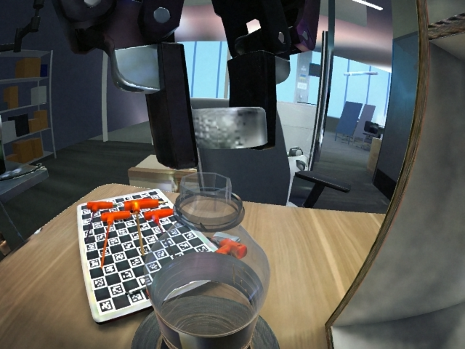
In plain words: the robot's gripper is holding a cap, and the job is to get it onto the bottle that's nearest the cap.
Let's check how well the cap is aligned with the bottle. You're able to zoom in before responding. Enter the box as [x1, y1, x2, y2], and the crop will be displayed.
[100, 80, 290, 270]
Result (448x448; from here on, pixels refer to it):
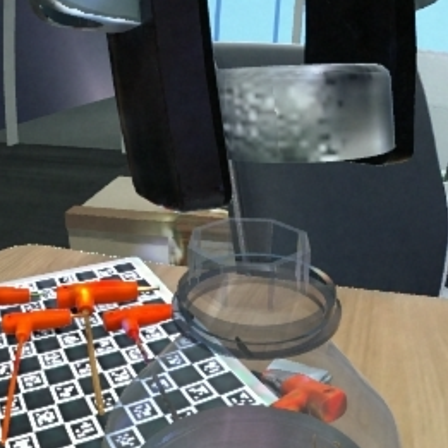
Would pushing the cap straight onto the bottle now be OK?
No. Swing the cap's top 6.0 deg right and 3.4 deg toward the camera, pivoting on its lower end. Shift the cap 7.4 mm left and 7.2 mm away from the camera. Then guide it straight on.
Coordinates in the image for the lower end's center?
(302, 145)
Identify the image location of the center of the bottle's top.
(248, 239)
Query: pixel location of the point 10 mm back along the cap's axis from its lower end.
(299, 75)
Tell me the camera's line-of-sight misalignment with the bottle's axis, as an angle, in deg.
66.6 deg
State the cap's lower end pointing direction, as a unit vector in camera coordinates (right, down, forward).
[0.03, 0.95, 0.31]
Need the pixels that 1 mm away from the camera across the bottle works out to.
2.4
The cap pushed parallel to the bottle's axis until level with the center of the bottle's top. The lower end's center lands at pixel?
(293, 260)
